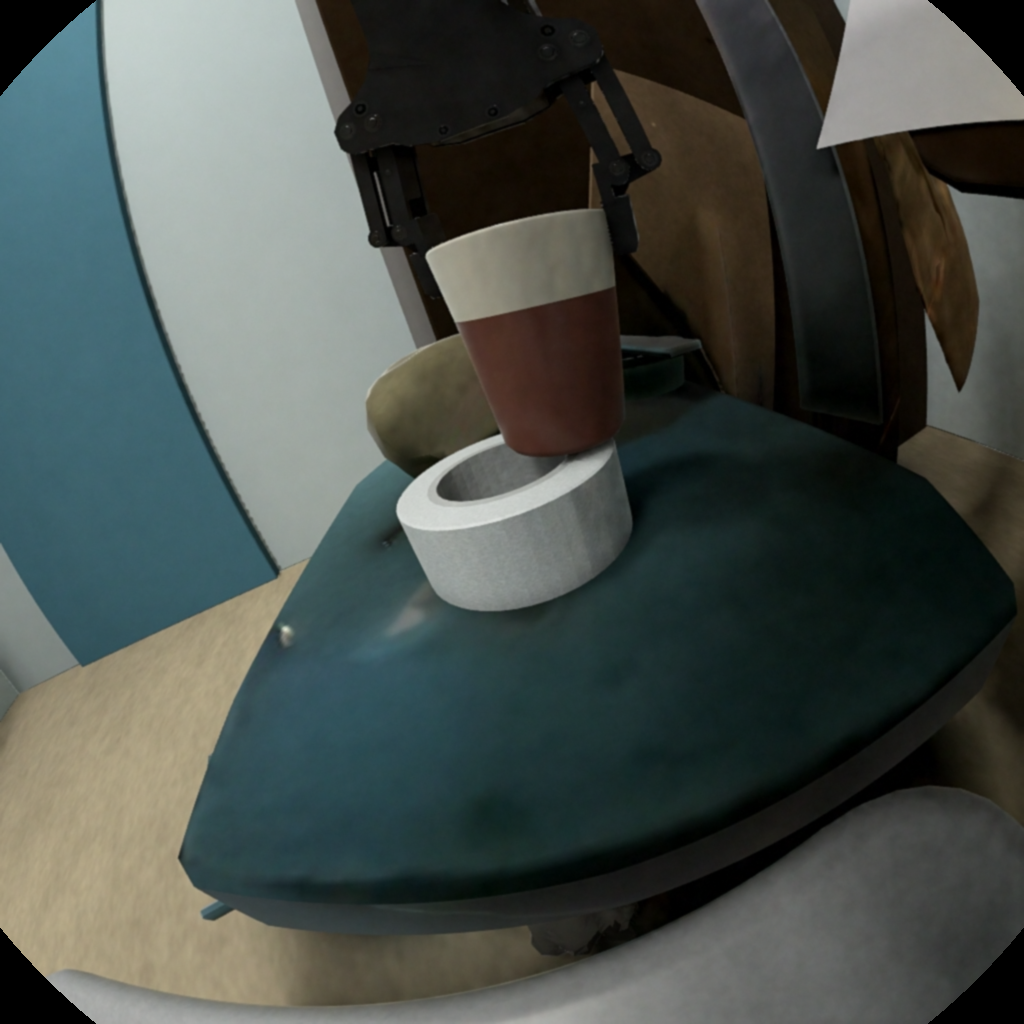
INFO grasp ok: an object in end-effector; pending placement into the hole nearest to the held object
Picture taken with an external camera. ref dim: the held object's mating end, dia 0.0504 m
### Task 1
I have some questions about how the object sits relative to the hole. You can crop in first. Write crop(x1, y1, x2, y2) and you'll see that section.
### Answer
crop(360, 170, 780, 590)
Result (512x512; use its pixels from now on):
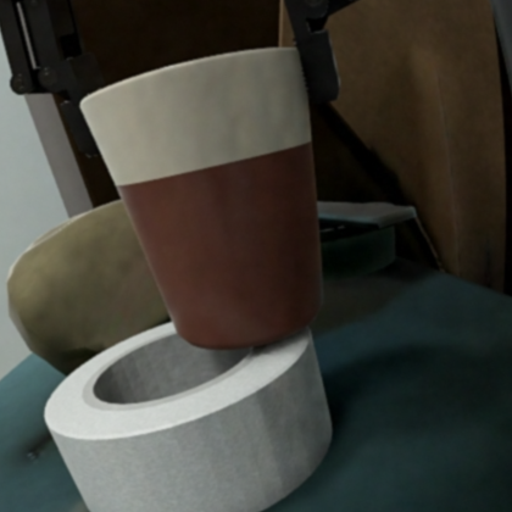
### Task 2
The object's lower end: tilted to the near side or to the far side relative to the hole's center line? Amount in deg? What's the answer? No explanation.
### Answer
3° to the far side
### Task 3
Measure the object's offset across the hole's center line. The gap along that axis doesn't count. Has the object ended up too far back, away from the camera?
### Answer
Yes
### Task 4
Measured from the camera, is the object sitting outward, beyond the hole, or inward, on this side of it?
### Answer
Outward
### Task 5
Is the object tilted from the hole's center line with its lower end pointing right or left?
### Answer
left
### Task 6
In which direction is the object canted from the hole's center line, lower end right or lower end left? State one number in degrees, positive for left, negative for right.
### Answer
3
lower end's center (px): (250, 319)
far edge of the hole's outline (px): (170, 335)
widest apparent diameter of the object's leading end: 143 px
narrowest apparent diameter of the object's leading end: 51 px
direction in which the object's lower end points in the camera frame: [0.25, 0.84, 0.48]
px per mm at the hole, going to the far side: 1.1
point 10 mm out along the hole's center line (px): (161, 330)
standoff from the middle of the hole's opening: 3 mm
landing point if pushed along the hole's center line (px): (253, 330)
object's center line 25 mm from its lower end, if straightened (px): (227, 242)
